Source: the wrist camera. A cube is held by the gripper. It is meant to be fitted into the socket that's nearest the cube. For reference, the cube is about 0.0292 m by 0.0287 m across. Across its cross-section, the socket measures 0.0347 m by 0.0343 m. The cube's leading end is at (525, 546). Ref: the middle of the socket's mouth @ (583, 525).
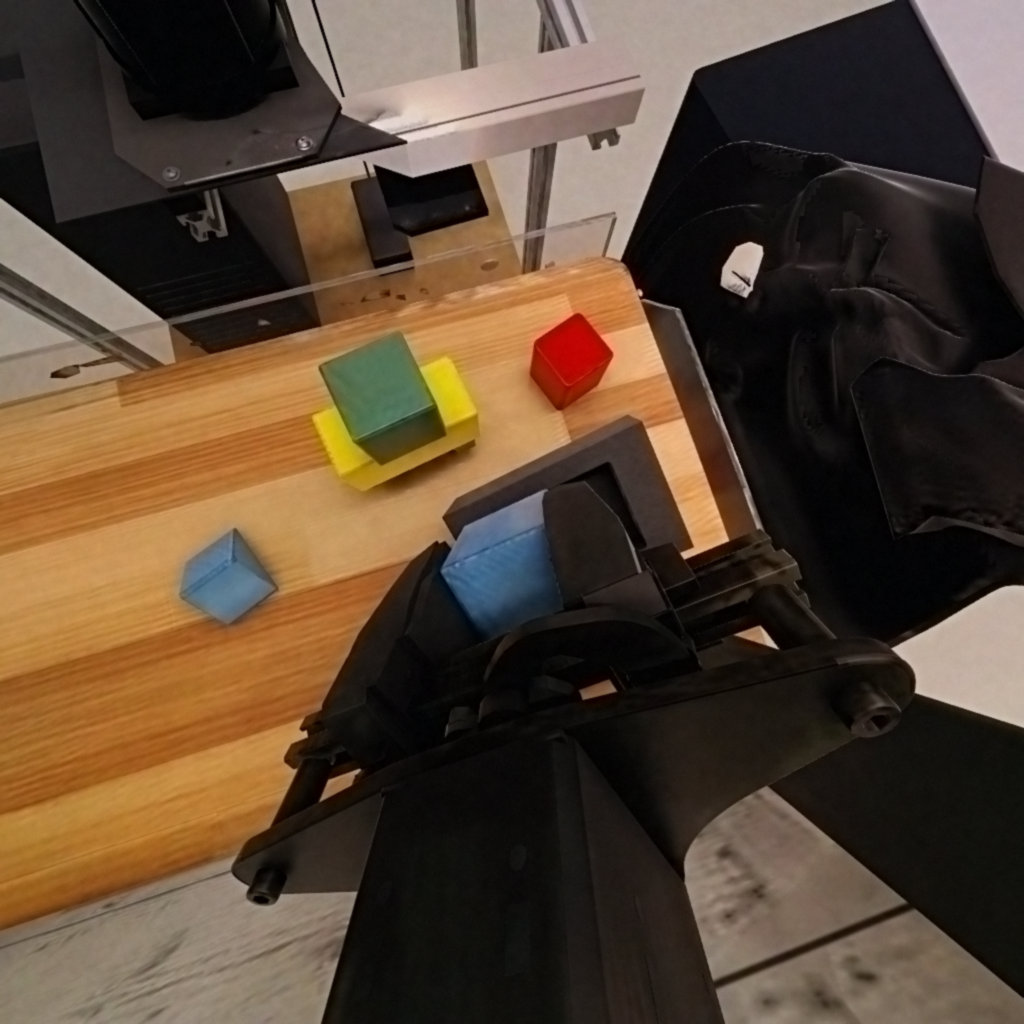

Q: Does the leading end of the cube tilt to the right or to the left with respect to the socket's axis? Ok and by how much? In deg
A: 1° right
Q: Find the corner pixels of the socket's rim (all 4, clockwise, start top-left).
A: (517, 503), (610, 460), (648, 546), (559, 583)
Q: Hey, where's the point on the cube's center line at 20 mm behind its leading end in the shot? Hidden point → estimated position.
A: (520, 577)
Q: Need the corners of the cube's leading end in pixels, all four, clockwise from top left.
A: (462, 525), (548, 486), (587, 567), (504, 599)
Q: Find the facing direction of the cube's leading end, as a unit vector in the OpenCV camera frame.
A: [0.09, -0.33, 0.94]
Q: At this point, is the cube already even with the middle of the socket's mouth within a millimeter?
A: no
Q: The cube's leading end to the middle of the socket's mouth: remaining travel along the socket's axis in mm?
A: 19.2 mm
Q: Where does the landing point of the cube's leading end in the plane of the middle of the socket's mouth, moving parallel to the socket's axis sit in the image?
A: (527, 525)
